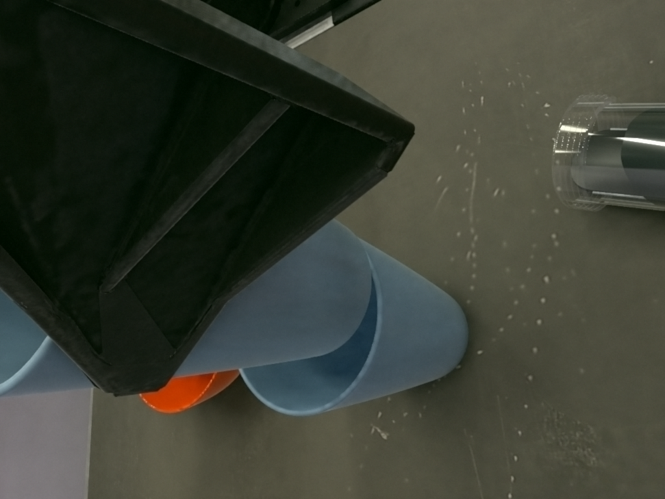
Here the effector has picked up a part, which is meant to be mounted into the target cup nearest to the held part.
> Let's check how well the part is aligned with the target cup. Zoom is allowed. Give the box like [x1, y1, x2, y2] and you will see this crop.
[265, 99, 665, 499]
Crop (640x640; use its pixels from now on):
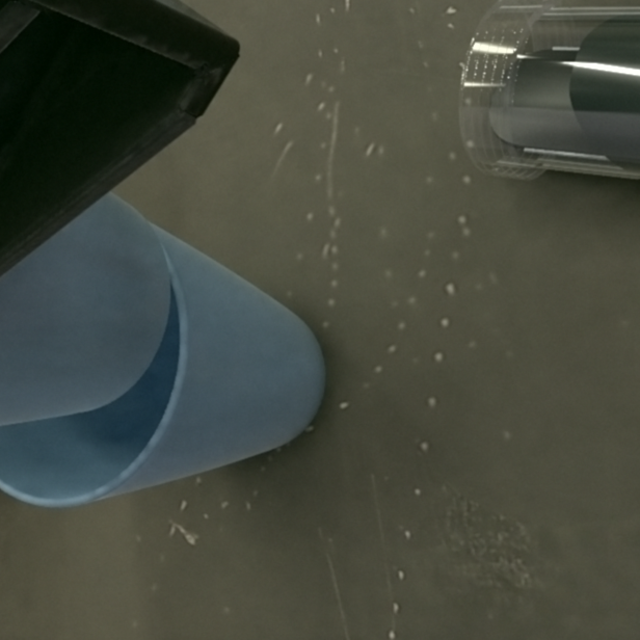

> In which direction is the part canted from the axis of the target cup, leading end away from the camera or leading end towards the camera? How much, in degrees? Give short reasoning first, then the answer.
If it were straight, the part would be seen about 39° from end-on
It's seen about 38° from end-on
Its back end leans 39 - 38 = 1° towards the camera, so its leading end points away from the camera
Final answer: Away, 1 deg

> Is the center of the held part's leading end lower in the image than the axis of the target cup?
No

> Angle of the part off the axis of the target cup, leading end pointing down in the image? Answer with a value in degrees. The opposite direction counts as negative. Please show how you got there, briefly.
Leading end at [77, 300]
20 mm back along its center line: [25, 289]
If it were straight, that would be at [24, 288]
The difference has a component of 0.2 px down in the image
At about 4.31 px/mm, that's 0.2 / 4.31 = 0.0 mm
Its back end leans asin(0.0 / 20) = 0° that way
Final answer: 0

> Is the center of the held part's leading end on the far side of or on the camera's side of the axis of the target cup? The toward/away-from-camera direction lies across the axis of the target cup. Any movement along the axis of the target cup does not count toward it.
Camera's side
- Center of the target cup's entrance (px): [52, 345]
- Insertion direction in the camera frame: [0.59, 0.19, 0.79]
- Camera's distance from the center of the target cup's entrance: 24.0 cm
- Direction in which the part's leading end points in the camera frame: [0.57, 0.19, 0.80]
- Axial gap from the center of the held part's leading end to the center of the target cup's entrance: 15.3 mm
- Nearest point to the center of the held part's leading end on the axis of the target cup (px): [15, 339]
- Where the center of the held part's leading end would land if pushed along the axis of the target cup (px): [112, 308]
